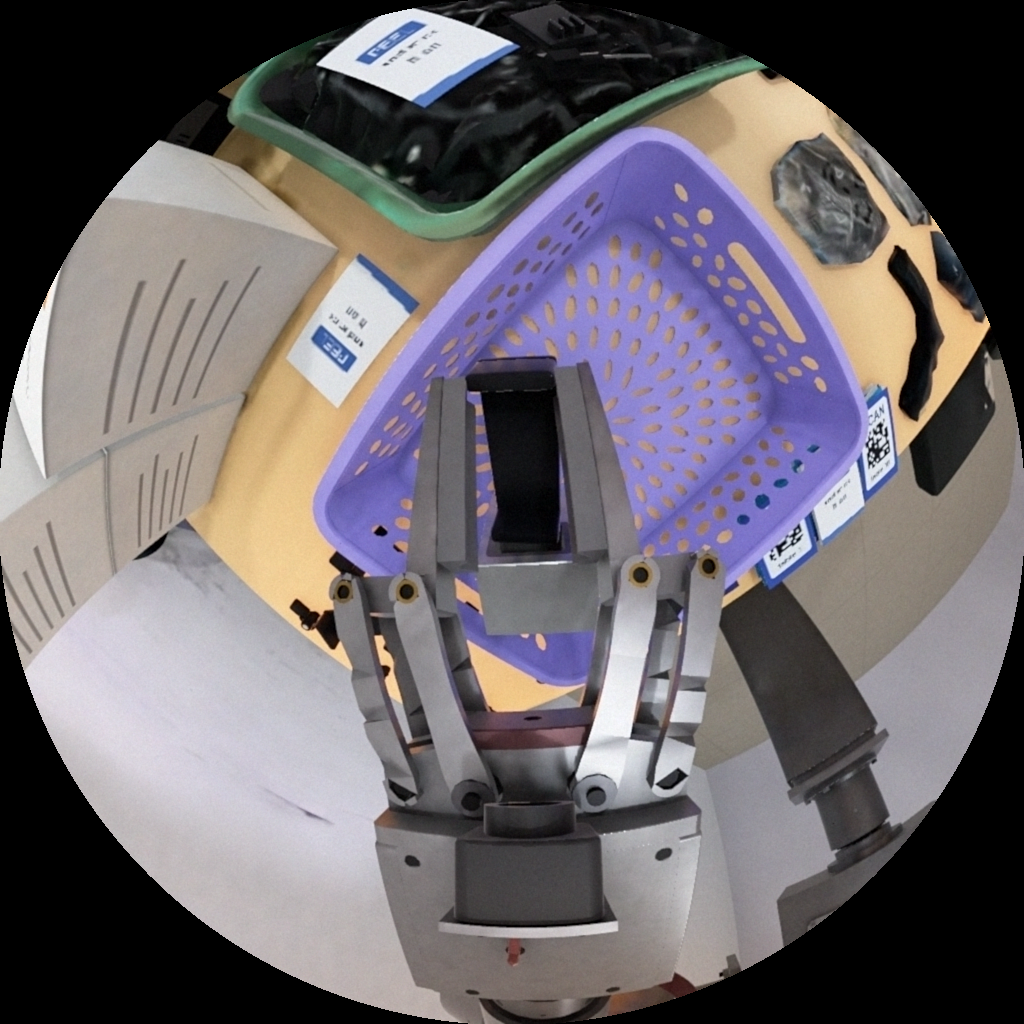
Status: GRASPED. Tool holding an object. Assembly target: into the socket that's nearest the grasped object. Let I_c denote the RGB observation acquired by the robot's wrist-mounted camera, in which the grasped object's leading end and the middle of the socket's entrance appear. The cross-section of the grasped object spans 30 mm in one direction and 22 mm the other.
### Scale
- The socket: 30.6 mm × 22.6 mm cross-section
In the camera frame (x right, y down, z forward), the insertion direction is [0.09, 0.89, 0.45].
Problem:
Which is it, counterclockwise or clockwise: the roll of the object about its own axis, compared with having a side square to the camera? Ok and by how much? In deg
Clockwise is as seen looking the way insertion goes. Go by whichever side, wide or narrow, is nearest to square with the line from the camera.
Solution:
Clockwise, 10 deg
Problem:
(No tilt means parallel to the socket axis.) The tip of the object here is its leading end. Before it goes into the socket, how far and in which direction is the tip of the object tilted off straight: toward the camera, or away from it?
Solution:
12° away from the camera
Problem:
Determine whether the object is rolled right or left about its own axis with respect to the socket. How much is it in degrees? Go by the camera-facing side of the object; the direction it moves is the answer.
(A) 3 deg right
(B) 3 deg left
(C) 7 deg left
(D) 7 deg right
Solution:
C
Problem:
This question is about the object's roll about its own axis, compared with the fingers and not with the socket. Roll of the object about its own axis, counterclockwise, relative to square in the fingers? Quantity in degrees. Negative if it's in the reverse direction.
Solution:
-9
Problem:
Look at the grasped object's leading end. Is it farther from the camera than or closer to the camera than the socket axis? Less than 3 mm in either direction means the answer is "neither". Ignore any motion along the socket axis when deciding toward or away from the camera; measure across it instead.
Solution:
Farther
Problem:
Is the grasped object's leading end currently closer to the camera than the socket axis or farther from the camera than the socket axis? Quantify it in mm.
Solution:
Farther, 4.7 mm
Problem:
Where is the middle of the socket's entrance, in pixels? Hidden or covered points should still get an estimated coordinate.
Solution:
(529, 538)
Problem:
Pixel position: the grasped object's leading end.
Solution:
(527, 528)
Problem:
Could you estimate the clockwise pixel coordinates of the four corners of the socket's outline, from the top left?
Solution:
(498, 527), (561, 524), (565, 550), (493, 553)
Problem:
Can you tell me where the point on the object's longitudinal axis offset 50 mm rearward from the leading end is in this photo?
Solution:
(518, 429)
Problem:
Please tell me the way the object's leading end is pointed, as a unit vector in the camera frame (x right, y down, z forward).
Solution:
[0.09, 0.77, 0.63]
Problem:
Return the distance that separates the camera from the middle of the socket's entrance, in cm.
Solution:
16.0 cm
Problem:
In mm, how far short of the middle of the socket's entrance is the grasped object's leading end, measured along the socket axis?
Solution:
2.6 mm
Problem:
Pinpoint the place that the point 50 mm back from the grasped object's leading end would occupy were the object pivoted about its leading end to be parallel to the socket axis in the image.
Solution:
(518, 420)
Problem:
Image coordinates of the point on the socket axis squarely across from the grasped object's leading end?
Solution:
(529, 533)
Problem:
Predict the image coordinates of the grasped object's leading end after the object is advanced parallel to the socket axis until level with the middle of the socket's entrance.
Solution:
(527, 533)
